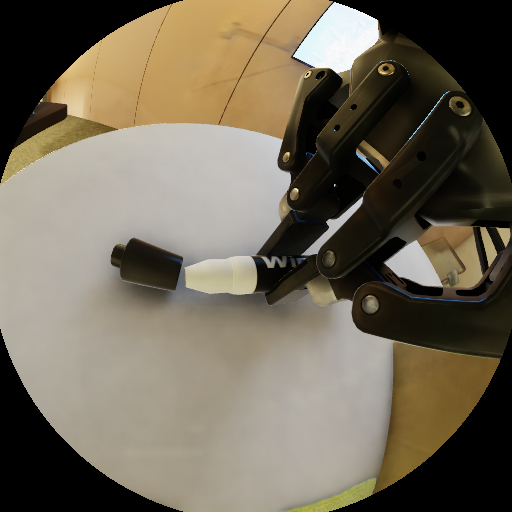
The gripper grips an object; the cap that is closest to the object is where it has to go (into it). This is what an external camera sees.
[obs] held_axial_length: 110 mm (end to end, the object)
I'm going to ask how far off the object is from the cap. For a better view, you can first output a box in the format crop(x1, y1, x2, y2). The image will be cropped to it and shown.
crop(130, 240, 290, 400)
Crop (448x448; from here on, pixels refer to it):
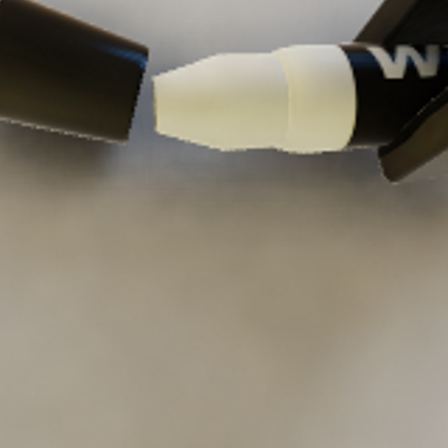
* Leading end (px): (154, 104)
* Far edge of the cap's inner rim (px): (136, 95)
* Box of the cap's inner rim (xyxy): [124, 48, 147, 141]
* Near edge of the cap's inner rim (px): (134, 94)
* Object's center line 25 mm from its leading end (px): (312, 98)
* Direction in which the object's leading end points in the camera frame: [-0.90, 0.00, -0.43]
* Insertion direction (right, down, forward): [-0.90, -0.27, -0.35]
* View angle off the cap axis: 89 degrees
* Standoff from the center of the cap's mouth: 3.1 mm
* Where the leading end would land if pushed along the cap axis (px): (134, 99)
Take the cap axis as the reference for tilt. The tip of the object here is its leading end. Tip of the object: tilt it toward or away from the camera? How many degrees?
Away, 3°
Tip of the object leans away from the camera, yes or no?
No
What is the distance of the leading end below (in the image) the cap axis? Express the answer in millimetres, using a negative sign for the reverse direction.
0.6
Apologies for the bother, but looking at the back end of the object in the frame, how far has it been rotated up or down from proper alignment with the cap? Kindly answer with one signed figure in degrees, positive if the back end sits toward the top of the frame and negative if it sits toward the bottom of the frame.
+16°
